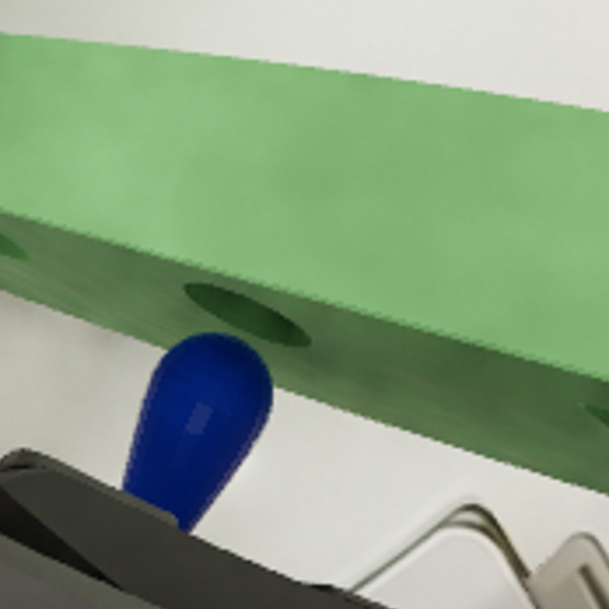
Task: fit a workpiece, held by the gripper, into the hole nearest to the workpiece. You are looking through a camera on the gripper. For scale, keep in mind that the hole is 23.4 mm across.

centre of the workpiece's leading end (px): [237, 337]
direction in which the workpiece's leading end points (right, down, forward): [0.41, -0.91, 0.02]
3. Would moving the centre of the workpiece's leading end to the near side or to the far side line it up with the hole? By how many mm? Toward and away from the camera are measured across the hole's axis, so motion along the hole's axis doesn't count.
Hard to tell from this view: somewhere between 7.0 mm to the near side and 4.0 mm to the far side. I'd look again from closer, or from another side.
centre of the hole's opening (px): [246, 315]
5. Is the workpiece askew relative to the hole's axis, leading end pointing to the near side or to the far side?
near side
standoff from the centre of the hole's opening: 3.4 mm
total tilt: 15°
